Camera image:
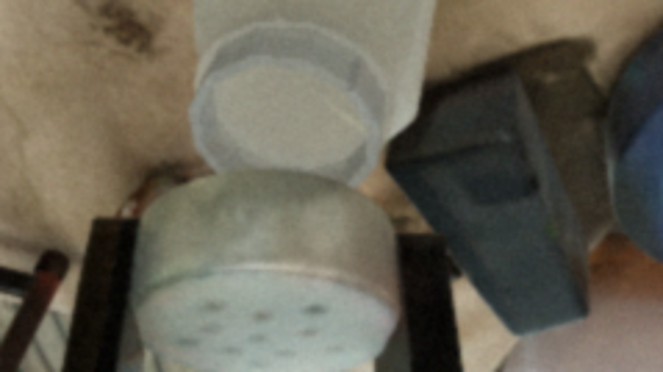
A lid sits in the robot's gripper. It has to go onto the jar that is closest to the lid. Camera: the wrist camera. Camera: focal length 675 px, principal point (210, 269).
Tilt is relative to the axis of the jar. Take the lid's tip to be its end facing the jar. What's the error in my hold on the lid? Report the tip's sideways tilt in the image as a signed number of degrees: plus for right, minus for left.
-13°

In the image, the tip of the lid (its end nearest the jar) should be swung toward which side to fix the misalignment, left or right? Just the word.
right

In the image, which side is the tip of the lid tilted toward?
Left

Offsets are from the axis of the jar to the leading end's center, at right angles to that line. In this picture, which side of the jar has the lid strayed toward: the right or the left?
It has strayed toward the right.

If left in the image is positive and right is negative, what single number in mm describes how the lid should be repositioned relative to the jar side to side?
+2.2 mm

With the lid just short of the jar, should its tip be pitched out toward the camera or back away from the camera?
Back away from the camera

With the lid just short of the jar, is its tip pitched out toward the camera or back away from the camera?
Out toward the camera

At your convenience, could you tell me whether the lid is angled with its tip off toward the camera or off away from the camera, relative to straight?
Toward
